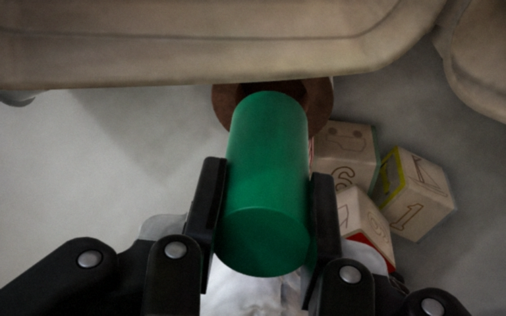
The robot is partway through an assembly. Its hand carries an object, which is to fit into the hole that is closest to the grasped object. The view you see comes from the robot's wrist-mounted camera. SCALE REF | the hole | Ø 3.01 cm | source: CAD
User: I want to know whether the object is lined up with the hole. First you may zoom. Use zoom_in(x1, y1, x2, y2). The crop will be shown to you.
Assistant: zoom_in(140, 0, 450, 310)
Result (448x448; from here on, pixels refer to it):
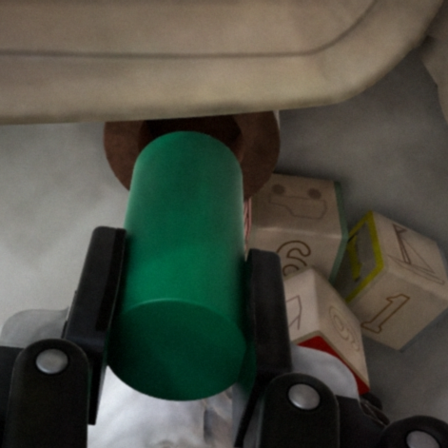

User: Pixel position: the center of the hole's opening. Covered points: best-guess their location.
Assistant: (190, 146)

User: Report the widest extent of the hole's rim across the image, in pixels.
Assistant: 107

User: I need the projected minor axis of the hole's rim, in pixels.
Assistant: 91

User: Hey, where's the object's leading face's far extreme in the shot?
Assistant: (182, 222)

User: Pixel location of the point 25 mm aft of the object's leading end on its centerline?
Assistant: (182, 238)

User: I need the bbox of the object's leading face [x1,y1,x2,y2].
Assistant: [133, 130, 242, 223]

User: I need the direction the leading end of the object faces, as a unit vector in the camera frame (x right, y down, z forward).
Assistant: [0.07, -0.61, 0.79]

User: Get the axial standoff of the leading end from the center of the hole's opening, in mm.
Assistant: 17

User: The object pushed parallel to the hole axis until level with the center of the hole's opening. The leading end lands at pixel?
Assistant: (191, 144)

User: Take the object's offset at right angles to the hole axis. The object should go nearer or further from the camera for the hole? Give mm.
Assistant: Further, 1 mm.

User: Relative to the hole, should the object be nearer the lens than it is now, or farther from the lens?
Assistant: Farther

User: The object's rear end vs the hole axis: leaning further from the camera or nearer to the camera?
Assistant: Nearer

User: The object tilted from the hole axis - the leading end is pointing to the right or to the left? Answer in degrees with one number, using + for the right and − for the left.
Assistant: -1
